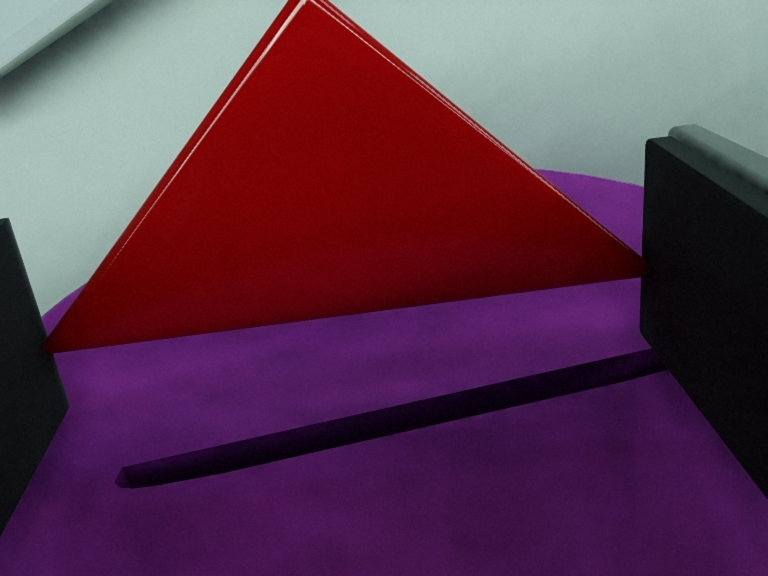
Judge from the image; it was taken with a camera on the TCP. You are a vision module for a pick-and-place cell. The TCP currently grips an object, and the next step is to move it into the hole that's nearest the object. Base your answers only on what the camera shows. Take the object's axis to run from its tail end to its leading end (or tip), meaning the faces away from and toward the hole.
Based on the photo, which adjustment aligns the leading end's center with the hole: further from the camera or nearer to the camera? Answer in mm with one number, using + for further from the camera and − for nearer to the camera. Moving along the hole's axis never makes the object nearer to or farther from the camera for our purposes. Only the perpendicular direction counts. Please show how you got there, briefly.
Leading end at (350, 313), hole at (423, 413)
Gap along the axis ≈ 14.0 mm
Pushed straight in, it lands at (362, 389)
Its miss has a component of 31.7 px further from the camera
Scale that way ≈ 5.0 px/mm
Offset = 31.7 / 5.0 = 6.3 mm
Final answer: -6.3
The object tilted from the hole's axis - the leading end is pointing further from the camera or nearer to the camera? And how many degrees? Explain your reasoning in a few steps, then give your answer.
Leading end at (350, 313)
30 mm back along its center line: (318, 91)
If it were straight, that would be at (317, 104)
The difference has a component of 15.3 px further from the camera
At about 3.44 px/mm, that's 15.3 / 3.44 = 4.4 mm
Its tail end leans asin(4.4 / 30) = 8° that way, so its leading end points nearer to the camera
Final answer: 8 degrees nearer
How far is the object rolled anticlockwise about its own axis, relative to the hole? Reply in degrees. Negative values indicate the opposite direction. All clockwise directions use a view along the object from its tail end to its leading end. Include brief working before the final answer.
Across its leading end, its midline runs from (48, 352) to (648, 274)
Matched to the hole, that would run from (39, 372) to (634, 260)
So it's rolled about 7° clockwise
Final answer: -7
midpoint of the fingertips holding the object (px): (345, 276)
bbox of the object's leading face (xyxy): [45, 270, 652, 358]
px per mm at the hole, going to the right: 7.2
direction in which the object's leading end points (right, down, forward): [0.10, 0.88, 0.47]
